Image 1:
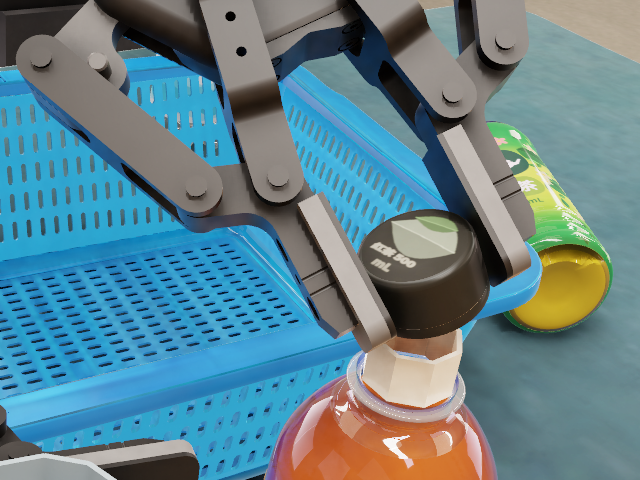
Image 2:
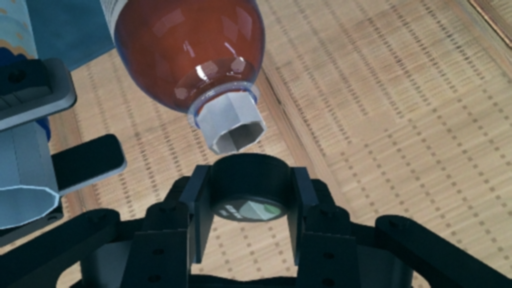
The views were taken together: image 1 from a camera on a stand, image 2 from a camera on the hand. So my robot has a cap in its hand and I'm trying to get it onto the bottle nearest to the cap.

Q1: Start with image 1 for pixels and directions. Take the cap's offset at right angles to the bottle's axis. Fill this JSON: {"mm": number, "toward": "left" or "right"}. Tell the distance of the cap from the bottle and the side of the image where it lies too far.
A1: {"mm": 0.7, "toward": "right"}

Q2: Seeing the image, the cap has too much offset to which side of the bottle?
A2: The right

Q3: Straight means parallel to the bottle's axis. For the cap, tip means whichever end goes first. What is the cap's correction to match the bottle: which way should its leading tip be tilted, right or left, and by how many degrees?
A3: Left, 22 degrees

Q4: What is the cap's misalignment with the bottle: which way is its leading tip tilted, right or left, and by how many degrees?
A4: Right, 22 degrees

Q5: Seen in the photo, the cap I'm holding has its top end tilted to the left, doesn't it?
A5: Yes

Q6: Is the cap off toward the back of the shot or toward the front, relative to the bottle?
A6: Toward the front

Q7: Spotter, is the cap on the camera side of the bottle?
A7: Yes

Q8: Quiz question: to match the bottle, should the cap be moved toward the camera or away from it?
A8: Away from it

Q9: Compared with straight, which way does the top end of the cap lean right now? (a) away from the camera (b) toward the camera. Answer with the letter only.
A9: b

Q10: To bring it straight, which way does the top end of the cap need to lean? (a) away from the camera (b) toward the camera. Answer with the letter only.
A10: a
